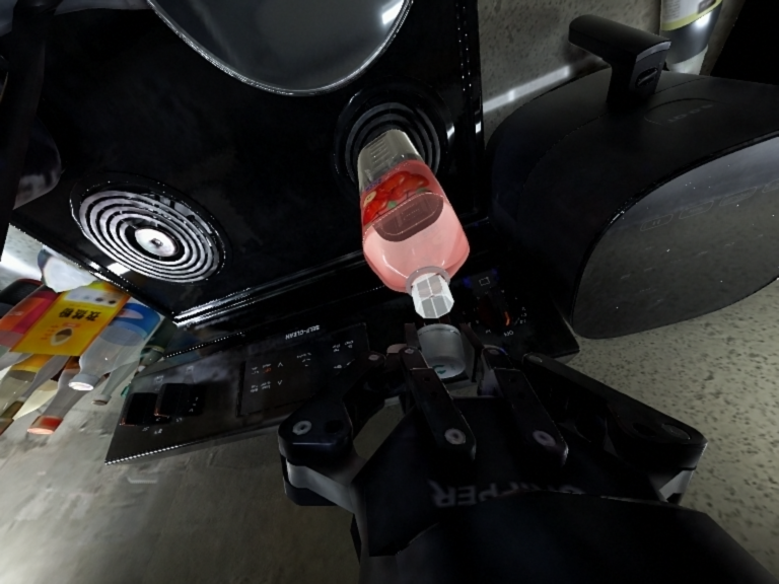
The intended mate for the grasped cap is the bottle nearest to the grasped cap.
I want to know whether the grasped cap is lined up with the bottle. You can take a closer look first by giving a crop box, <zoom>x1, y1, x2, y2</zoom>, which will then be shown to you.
<zoom>350, 230, 480, 360</zoom>
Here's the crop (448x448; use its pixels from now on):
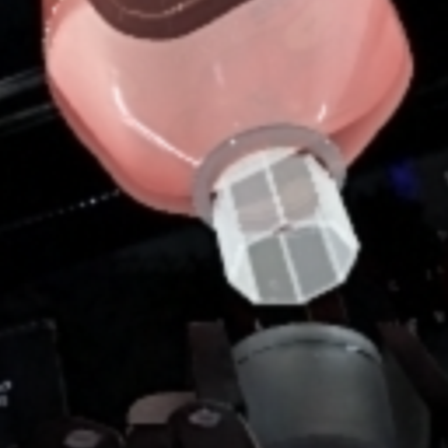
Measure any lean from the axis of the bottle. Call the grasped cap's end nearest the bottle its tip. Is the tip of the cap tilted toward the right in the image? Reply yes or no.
yes
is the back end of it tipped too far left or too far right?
left
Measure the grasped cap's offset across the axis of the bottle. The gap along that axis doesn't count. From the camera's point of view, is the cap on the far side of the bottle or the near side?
The far side
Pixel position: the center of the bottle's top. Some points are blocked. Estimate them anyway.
(292, 265)
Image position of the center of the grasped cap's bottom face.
(299, 368)
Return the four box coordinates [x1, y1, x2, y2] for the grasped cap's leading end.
[220, 321, 380, 409]
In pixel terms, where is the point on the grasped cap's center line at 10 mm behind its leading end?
(306, 413)
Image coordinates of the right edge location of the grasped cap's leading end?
(381, 354)
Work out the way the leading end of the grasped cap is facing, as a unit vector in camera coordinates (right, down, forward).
[0.00, -0.73, 0.69]
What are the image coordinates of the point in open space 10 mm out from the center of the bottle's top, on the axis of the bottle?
(305, 305)
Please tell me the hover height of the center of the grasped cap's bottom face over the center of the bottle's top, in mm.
14.0
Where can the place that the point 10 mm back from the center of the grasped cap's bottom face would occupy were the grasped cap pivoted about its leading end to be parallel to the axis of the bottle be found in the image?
(312, 412)
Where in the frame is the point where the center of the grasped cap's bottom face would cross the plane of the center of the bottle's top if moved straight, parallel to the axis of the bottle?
(283, 311)
